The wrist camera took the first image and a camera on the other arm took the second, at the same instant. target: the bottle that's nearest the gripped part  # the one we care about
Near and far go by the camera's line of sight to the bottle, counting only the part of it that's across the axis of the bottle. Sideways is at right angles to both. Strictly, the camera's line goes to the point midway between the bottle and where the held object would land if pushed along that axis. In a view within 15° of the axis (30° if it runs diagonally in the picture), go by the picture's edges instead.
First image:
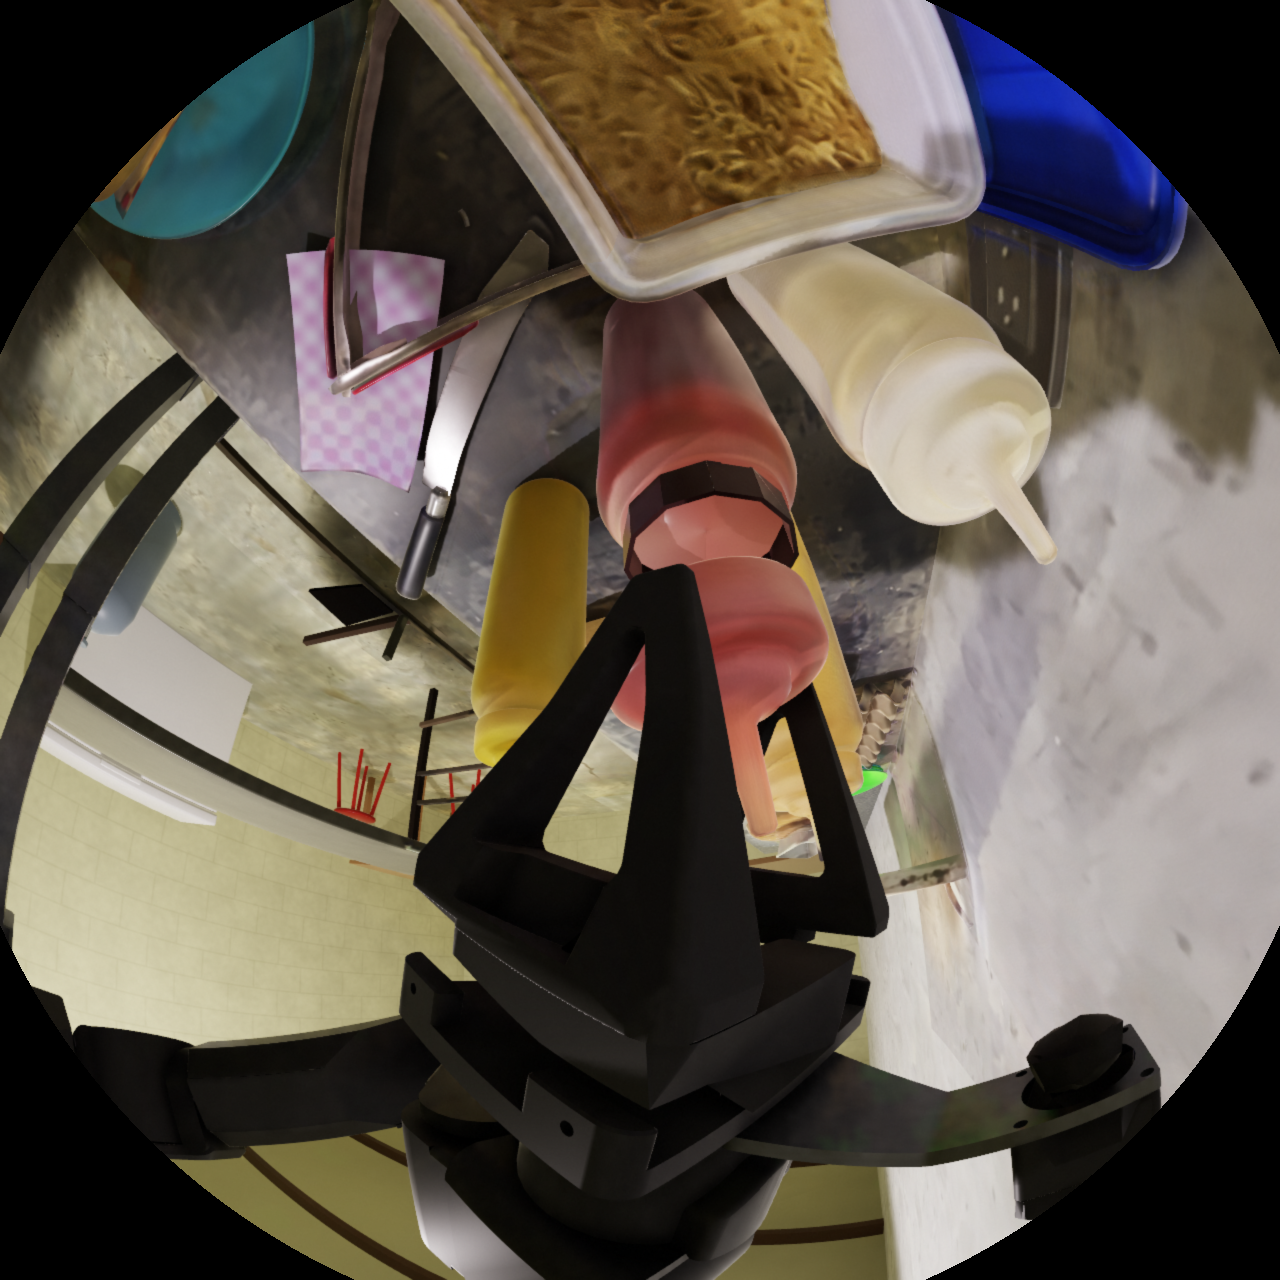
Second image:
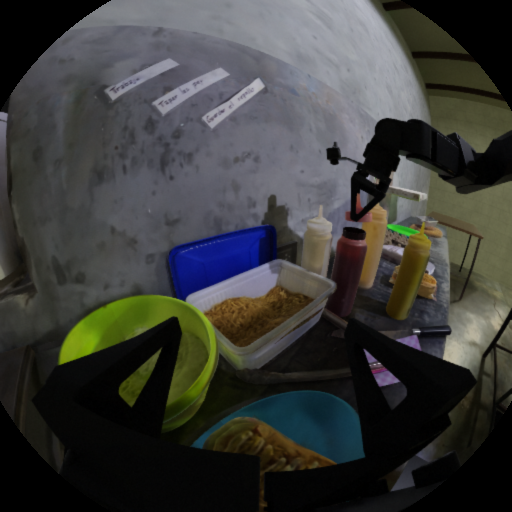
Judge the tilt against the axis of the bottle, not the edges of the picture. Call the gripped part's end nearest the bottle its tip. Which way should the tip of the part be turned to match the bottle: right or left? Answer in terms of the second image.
Left

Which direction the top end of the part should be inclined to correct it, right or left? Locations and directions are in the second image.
It should be inclined to the right.

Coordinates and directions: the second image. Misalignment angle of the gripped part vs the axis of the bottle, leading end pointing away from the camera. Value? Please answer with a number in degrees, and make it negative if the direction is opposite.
-2.5

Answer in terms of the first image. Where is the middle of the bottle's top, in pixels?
[713, 561]

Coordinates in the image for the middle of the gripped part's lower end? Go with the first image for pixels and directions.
[705, 631]

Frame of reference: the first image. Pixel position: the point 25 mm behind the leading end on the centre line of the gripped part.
[730, 715]

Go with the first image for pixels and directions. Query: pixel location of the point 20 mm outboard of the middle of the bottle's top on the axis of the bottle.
[724, 618]

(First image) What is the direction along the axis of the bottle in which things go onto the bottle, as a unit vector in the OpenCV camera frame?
[-0.05, -0.82, 0.57]

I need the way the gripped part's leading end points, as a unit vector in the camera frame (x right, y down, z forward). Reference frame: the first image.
[-0.15, -0.78, 0.60]

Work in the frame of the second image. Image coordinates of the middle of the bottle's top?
[354, 230]

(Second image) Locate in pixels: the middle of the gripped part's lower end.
[358, 220]

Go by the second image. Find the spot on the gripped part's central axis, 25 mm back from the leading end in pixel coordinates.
[358, 208]

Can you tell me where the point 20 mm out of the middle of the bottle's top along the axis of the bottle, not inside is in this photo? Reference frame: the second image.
[355, 220]

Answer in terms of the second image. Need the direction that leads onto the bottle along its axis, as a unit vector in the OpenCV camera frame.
[0.00, 0.92, 0.40]

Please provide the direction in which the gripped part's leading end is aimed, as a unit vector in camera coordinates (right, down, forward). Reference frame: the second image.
[0.08, 0.95, 0.31]

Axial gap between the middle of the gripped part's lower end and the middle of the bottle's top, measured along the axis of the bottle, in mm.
21 mm

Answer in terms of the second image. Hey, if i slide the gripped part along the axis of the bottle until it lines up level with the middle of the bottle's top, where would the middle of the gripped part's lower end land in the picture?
[357, 230]

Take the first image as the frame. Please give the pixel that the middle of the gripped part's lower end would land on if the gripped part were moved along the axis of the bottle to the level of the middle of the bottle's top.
[696, 570]
